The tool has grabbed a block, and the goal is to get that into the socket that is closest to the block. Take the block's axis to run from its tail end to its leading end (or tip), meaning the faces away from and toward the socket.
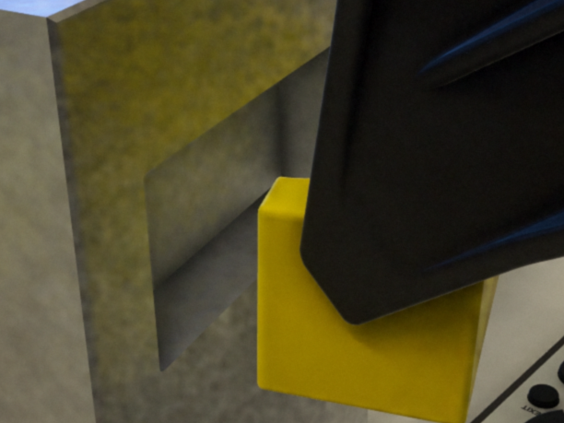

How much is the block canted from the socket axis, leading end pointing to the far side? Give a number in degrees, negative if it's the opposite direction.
-11
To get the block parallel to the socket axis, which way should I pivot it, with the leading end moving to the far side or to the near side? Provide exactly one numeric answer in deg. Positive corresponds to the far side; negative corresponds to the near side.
+11
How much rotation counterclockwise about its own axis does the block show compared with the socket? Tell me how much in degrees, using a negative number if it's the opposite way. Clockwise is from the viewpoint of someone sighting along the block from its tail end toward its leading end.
+1
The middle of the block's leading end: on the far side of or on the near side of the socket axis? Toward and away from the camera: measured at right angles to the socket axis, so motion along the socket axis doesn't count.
Far side
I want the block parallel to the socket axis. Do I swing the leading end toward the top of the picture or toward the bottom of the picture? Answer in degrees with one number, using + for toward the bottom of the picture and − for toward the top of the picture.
-3
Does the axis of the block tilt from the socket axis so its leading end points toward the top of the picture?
No
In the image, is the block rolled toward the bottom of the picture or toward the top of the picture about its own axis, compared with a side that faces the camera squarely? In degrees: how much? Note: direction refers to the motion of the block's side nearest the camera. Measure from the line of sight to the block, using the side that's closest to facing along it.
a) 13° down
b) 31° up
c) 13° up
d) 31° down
d
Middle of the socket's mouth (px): [262, 185]
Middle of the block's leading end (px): [313, 198]
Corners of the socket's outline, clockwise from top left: [142, 175], [344, 32], [344, 192], [160, 374]
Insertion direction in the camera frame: [-0.89, -0.19, 0.41]
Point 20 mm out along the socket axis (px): [378, 211]
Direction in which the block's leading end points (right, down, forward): [-0.96, -0.15, 0.23]
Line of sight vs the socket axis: 64°
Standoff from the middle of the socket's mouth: 0.82 cm
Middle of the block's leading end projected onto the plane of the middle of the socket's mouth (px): [268, 187]
